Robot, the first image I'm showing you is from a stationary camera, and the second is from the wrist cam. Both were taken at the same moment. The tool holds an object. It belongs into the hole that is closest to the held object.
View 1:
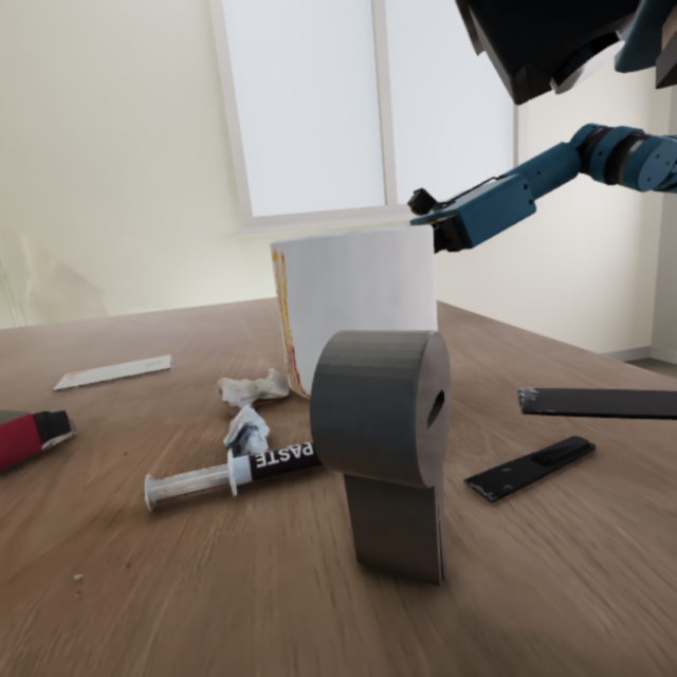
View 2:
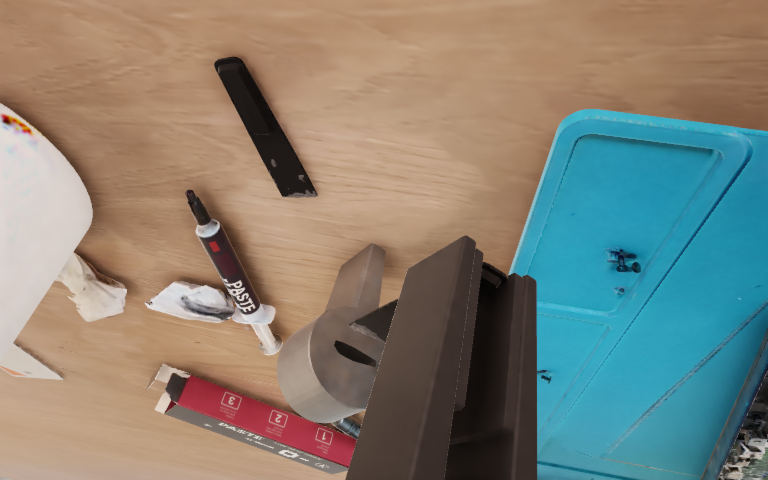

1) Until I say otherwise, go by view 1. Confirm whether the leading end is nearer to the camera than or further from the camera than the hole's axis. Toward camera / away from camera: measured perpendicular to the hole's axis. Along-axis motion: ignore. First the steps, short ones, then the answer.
View 1: leading end at (515, 399), hole at (436, 407)
View 2: leading end at (366, 334), hole at (355, 355)
Let g be the gap along the axis, d the offset away from view 1's camera, and s the offset downward in view 1
s ≈ -3.5 mm
In view 1 it looks 18.1 mm out along the axis: 0.98 g + 0.22 d = 18.1
In view 2 it looks -4.3 mm across the axis (down is positive): -0.94 d - 0.34 s = -4.3
Solving: g = 17.2 mm, d = 5.8 mm
Answer: Further
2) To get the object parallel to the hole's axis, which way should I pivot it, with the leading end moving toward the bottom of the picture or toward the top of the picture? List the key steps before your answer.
Leading end at (515, 399)
20 mm back along its center line: (617, 401)
If it were straight, that would be at (617, 406)
The difference has a component of 5.6 px toward the top of the picture
At about 4.72 px/mm, that's 5.6 / 4.72 = 1.2 mm
Its back end leans asin(1.2 / 20) = 3° that way, so its leading end points toward the bottom of the picture
Answer: Up
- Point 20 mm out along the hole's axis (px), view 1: (527, 415)
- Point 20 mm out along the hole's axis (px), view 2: (387, 338)
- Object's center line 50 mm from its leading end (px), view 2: (468, 286)
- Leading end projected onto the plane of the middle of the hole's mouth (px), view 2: (339, 349)
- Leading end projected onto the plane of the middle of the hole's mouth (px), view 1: (442, 393)
